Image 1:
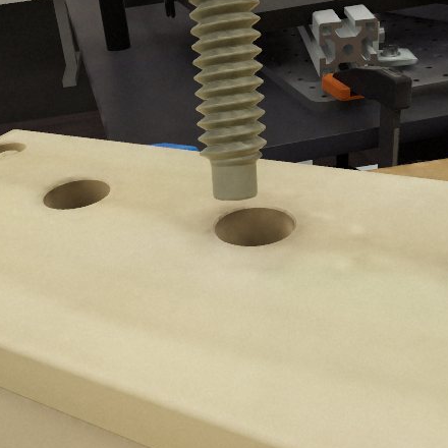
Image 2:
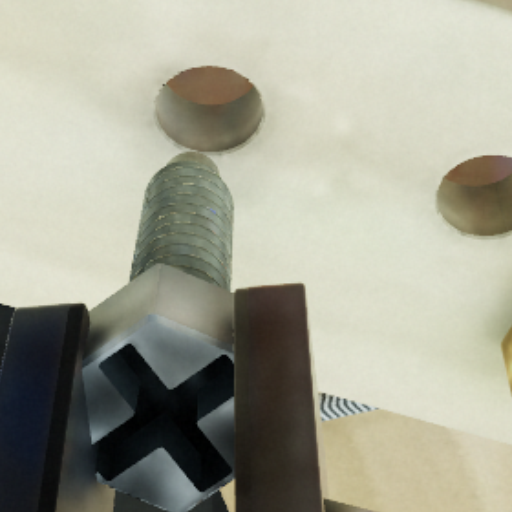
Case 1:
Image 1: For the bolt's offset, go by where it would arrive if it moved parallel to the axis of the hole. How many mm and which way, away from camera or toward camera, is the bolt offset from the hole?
3.9 mm toward the camera.
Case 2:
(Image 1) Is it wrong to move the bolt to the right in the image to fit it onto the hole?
No
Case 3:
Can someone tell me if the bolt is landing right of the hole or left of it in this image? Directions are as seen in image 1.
It's landing left of it.
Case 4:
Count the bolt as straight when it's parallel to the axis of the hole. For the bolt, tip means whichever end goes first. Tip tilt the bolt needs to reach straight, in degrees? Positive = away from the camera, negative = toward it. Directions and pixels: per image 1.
+17°
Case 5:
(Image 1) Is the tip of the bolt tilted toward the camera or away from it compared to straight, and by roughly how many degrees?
Toward the camera, 17°
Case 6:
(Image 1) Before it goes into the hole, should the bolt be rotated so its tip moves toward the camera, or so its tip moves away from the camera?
It should be rotated so its tip moves away from the camera.
